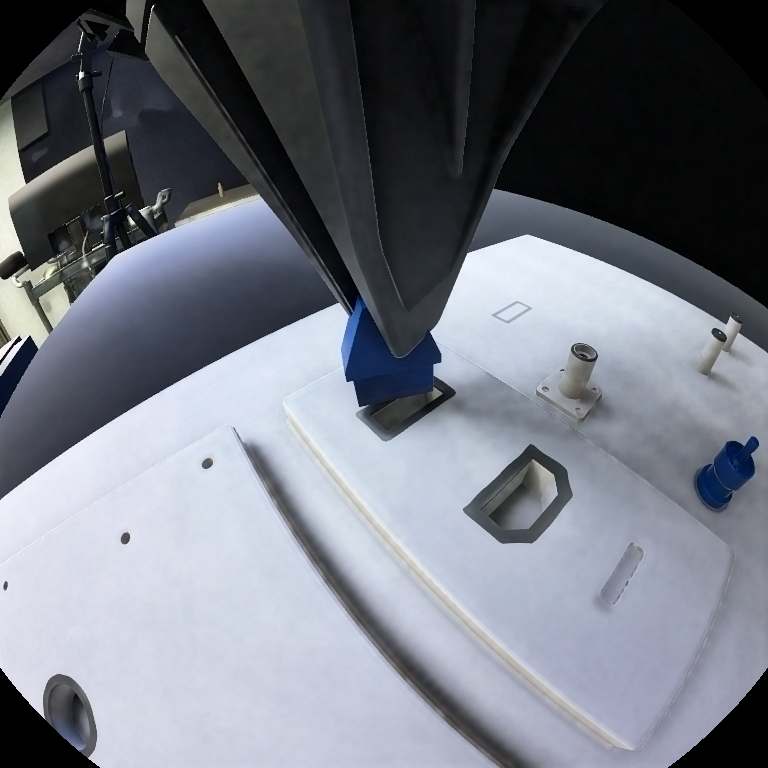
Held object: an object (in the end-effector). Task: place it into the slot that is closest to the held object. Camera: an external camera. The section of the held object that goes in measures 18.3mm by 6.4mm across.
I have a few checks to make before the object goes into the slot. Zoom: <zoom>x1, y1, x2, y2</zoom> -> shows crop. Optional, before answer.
<zoom>310, 280, 500, 470</zoom>
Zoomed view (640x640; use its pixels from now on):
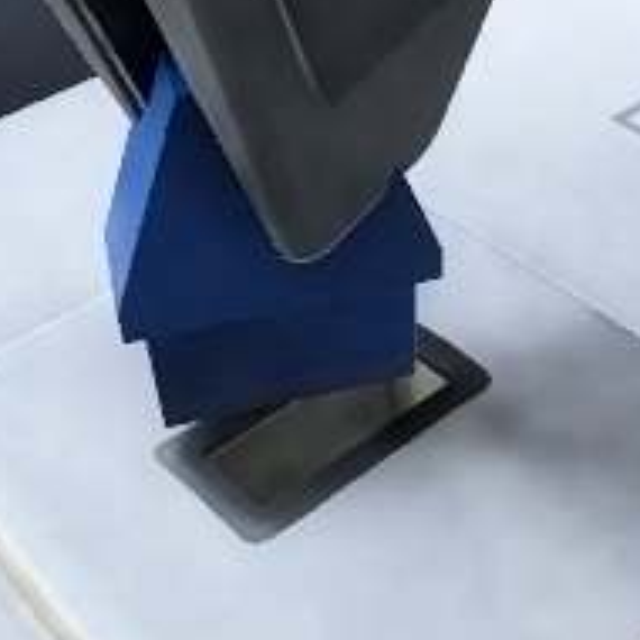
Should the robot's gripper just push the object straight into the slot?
Not yet. Twist the object 26 deg counterclockwise, as seen from its back end. Shift the object 3.3 mm right. Then guide it straight in.
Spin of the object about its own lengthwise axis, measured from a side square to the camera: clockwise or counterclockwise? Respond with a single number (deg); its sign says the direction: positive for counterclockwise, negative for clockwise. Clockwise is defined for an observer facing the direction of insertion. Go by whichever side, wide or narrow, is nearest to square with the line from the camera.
8
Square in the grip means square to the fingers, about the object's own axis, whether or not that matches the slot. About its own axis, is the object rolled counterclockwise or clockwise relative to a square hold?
Clockwise
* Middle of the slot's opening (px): (329, 414)
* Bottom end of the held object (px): (282, 371)
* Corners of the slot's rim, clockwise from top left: (196, 450), (390, 332), (456, 379), (258, 509)
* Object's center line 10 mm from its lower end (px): (270, 262)
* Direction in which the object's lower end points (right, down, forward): [0.10, 0.73, 0.67]
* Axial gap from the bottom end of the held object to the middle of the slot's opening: 4.7 mm
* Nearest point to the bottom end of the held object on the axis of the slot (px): (327, 369)
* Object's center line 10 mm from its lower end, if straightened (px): (273, 262)
